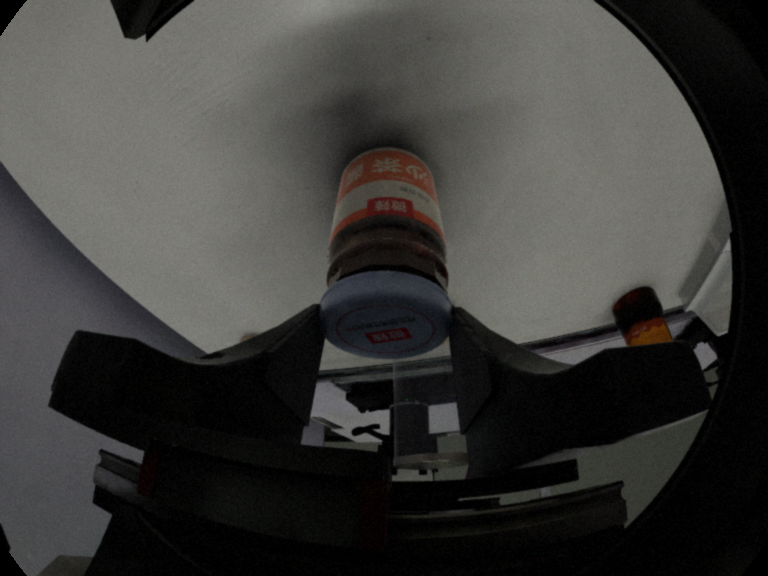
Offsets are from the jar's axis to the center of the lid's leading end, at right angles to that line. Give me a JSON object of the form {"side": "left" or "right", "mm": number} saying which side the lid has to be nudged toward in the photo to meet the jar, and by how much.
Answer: {"side": "right", "mm": 1}
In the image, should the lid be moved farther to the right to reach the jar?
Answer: Yes
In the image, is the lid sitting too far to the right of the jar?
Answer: No
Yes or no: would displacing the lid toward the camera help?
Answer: Yes
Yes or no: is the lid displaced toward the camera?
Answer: No
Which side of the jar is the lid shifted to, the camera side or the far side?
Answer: The far side, 6 mm.
